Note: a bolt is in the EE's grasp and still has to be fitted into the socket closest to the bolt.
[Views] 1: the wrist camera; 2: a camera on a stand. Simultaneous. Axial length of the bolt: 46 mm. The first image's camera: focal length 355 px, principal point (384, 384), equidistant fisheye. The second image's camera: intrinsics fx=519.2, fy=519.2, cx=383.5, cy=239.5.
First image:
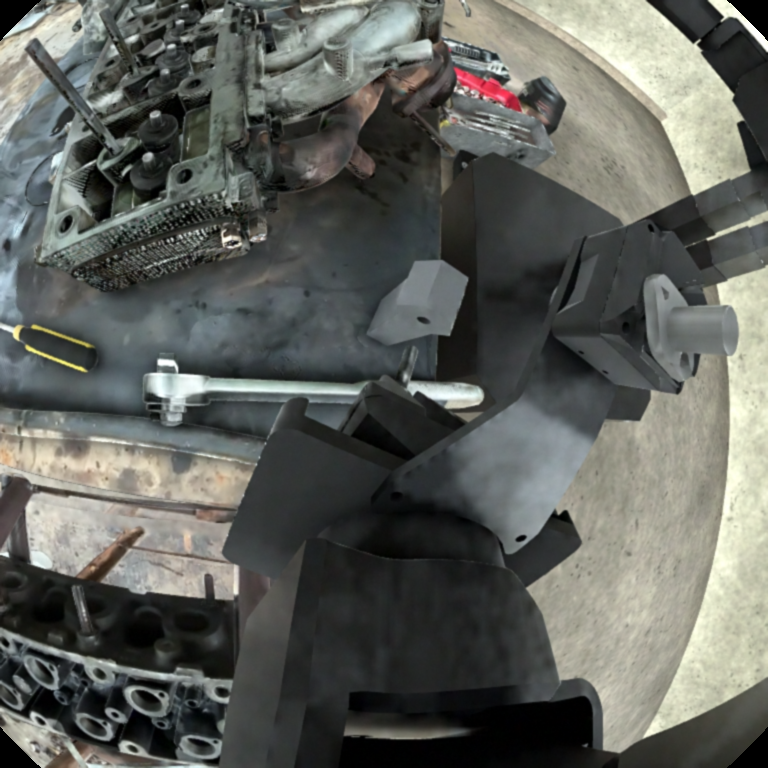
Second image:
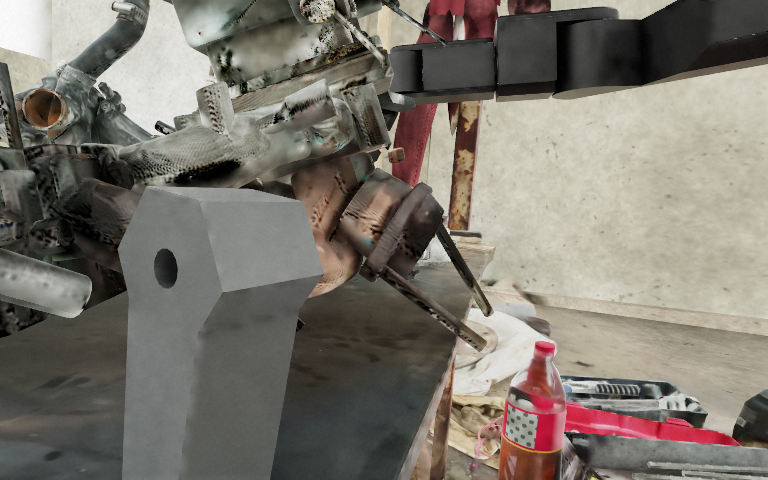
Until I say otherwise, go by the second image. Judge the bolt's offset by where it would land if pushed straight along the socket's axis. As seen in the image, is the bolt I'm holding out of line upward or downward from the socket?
downward
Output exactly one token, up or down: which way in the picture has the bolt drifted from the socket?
down
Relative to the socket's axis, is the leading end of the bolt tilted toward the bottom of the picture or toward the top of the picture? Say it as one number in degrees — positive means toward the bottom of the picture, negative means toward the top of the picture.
25
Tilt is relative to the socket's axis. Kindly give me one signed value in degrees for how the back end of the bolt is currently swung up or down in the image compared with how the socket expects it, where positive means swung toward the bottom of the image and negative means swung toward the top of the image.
-25°
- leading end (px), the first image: (411, 350)
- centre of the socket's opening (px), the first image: (423, 320)
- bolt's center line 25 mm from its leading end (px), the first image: (401, 382)
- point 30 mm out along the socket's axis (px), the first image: (405, 366)
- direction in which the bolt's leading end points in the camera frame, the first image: [0.26, -0.75, 0.60]
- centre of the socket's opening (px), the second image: (165, 268)
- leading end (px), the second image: (80, 297)
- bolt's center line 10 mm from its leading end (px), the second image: (25, 281)
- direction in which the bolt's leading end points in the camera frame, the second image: [0.52, 0.37, 0.77]
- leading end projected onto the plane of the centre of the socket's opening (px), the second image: (167, 284)
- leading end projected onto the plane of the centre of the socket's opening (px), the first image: (422, 322)
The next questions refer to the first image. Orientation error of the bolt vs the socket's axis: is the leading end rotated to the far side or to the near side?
far side
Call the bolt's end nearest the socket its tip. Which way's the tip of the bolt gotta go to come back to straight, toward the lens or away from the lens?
Toward
